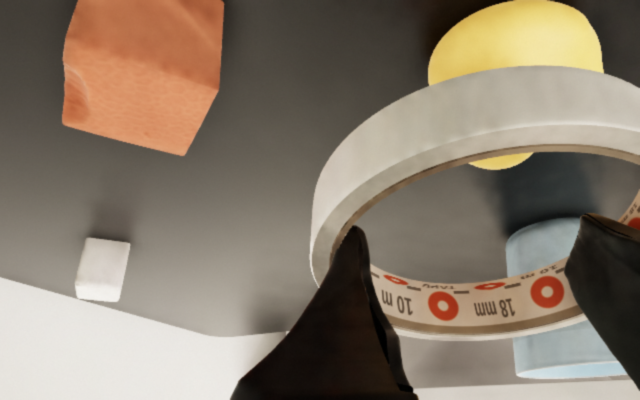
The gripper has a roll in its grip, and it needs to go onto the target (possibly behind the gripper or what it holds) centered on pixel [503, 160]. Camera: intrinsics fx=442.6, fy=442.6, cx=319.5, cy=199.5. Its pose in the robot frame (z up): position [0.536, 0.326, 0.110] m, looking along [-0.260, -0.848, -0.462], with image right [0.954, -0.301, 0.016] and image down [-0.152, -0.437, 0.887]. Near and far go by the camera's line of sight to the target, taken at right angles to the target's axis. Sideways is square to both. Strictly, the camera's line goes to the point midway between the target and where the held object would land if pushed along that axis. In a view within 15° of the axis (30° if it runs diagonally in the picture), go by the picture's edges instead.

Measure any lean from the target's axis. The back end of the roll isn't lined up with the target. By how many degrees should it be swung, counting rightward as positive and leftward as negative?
-3°

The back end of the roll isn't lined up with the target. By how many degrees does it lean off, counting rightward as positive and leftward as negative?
+3°

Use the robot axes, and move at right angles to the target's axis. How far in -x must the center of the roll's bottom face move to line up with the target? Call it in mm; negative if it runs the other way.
-9.0

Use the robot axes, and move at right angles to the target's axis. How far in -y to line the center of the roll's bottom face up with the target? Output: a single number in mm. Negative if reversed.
1.4

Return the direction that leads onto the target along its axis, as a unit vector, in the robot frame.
[0.00, 0.00, -1.00]

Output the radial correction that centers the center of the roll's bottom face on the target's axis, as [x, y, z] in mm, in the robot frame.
[9.0, -1.4, 0.0]

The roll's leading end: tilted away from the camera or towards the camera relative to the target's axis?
away

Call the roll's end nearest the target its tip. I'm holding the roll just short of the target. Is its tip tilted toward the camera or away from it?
Away from the camera.

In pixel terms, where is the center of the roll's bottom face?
(478, 209)

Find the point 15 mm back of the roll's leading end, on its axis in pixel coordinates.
(491, 257)

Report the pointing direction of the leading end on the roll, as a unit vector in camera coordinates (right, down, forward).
[0.03, -0.76, 0.65]

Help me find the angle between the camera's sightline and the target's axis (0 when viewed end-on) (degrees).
61 deg

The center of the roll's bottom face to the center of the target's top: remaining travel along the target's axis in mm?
14.6 mm

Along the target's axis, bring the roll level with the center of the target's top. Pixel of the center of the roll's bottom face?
(469, 163)

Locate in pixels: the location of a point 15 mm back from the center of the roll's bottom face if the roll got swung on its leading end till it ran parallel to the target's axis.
(489, 263)

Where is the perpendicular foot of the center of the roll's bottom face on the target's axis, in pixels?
(514, 207)
